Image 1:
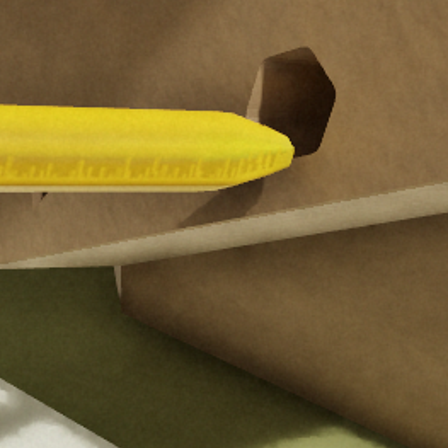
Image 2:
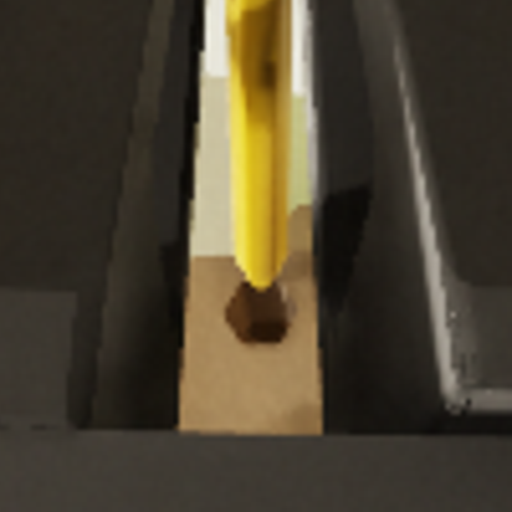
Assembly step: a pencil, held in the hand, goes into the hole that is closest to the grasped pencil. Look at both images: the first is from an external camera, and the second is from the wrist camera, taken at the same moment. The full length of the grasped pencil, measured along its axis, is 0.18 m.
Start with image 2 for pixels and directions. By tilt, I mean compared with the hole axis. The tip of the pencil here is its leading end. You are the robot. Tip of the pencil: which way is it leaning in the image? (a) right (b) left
b

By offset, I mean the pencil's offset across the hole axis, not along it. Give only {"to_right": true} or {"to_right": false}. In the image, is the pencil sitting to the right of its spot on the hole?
{"to_right": true}

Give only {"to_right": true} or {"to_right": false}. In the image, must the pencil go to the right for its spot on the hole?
{"to_right": false}

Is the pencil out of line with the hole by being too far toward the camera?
No

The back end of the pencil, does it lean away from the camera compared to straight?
No

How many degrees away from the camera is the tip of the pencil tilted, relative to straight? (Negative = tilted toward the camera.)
2°

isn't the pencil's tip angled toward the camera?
no
